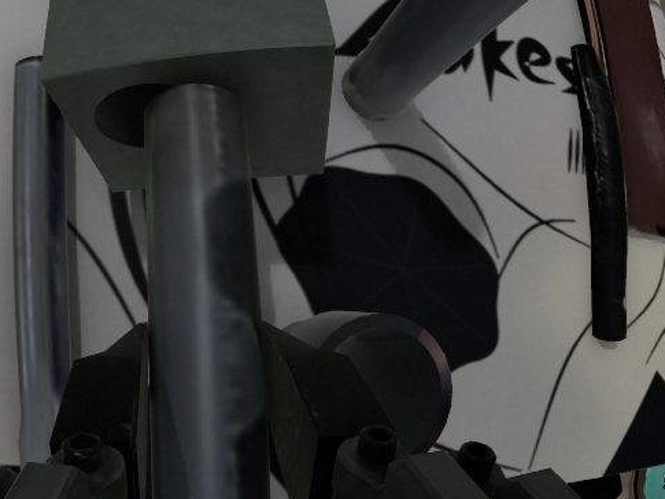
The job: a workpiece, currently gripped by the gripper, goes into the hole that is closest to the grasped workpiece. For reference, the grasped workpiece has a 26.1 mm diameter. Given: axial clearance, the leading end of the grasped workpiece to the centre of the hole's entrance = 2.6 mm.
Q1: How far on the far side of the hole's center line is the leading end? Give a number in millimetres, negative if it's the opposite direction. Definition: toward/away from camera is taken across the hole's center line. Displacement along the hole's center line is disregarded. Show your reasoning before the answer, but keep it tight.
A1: Leading end at [194, 114], hole at [150, 118]
Gap along the axis ≈ 2.6 mm
Pushed straight in, it lands at [193, 106]
Its miss has a component of 10.1 px towards the camera
Scale that way ≈ 2.13 px/mm
Offset = 10.1 / 2.13 = 4.7 mm
=> -4.7
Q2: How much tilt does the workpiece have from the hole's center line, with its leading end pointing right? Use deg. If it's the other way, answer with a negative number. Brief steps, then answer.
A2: Leading end at [194, 114]
50 mm back along its center line: [203, 286]
If it were straight, that would be at [202, 288]
The difference has a component of 1.1 px right
At about 4.32 px/mm, that's 1.1 / 4.32 = 0.3 mm
Its tail end leans asin(0.3 / 50) = 0° that way
=> 0
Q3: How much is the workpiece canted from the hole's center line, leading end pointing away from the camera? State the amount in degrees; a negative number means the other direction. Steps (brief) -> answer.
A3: Leading end at [194, 114]
50 mm back along its center line: [203, 286]
If it were straight, that would be at [202, 288]
The difference has a component of 1.6 px towards the camera
At about 1.41 px/mm, that's 1.6 / 1.41 = 1.1 mm
Its tail end leans asin(1.1 / 50) = 1° that way, so its leading end points away from the camera
=> +1
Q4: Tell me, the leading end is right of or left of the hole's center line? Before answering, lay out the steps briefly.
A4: Leading end at [194, 114], hole at [150, 118]
Gap along the axis ≈ 2.6 mm
Pushed straight in, it lands at [193, 106]
Its miss has a component of 43.2 px right
Scale that way ≈ 3.73 px/mm
Offset = 43.2 / 3.73 = 11.6 mm
=> right
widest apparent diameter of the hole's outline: 114 px
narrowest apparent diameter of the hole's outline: 64 px
